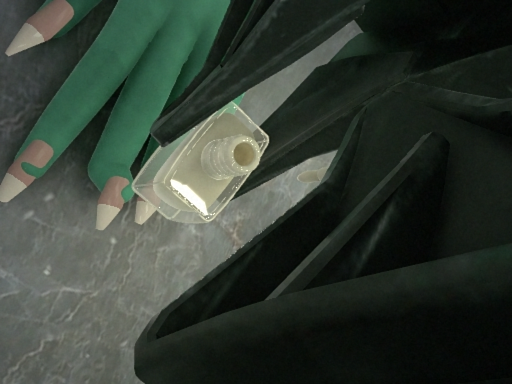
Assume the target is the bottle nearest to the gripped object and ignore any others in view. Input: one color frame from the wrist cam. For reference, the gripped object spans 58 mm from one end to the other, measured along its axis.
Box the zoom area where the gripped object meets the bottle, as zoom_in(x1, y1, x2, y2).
zoom_in(210, 120, 340, 250)
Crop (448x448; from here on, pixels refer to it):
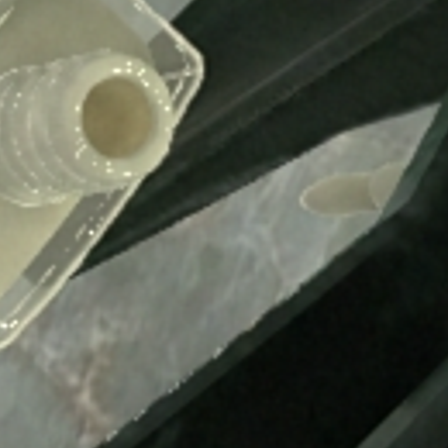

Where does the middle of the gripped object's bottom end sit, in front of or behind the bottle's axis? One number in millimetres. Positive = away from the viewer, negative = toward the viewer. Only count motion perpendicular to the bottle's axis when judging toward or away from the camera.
9.0

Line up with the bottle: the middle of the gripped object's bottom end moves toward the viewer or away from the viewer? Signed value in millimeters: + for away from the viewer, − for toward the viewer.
-9.0

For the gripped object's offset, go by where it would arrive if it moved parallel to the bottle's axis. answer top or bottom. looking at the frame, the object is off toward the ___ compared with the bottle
bottom

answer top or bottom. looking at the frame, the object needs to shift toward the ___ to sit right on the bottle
top

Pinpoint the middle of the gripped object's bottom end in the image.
(313, 199)

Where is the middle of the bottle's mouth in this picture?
(119, 117)

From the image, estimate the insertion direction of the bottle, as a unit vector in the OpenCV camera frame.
[-0.54, 0.07, 0.84]

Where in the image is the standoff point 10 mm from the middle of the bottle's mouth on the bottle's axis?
(188, 101)

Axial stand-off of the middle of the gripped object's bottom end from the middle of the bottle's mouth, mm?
11.5 mm

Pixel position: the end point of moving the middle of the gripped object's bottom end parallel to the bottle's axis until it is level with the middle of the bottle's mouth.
(229, 211)

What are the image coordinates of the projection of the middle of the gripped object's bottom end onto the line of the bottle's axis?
(199, 99)
